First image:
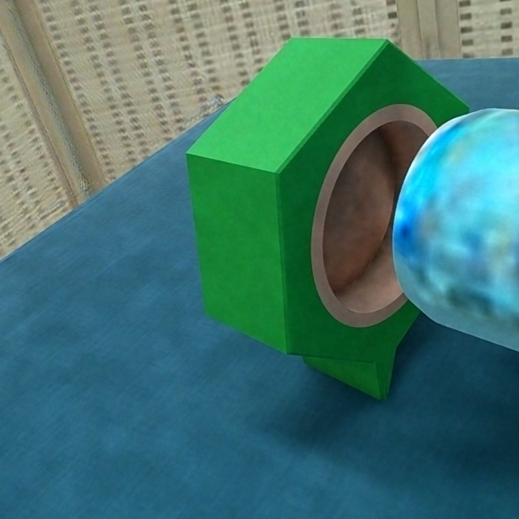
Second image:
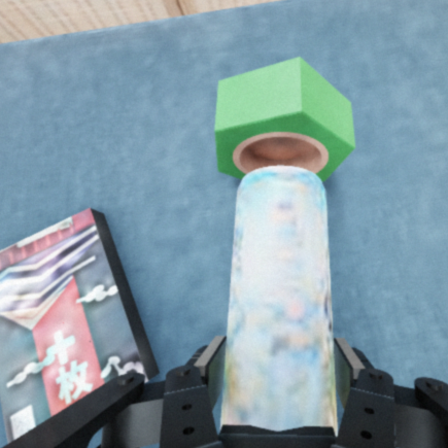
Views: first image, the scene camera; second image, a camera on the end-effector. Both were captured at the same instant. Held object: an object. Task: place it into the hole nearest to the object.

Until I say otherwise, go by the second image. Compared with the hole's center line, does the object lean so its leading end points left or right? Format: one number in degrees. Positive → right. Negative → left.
+0.9
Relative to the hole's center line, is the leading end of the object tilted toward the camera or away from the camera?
Away
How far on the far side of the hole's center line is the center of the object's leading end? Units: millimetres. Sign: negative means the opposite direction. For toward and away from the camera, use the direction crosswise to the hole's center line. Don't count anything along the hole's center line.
-6
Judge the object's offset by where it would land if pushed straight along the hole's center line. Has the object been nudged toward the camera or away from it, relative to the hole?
Toward it
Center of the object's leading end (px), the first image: (451, 215)
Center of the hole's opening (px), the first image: (387, 219)
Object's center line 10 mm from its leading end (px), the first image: (486, 222)
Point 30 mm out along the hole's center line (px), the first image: (484, 244)
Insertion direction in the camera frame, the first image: [-0.68, -0.25, 0.69]
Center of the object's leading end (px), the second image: (281, 185)
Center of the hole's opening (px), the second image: (280, 161)
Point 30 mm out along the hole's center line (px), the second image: (280, 202)
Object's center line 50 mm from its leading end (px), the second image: (280, 264)
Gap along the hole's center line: 21 mm
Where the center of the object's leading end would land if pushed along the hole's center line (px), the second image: (281, 156)
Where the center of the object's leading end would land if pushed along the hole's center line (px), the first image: (386, 200)
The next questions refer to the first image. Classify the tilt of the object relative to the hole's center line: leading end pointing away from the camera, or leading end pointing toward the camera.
Away
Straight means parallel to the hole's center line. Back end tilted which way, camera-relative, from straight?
Toward the camera.
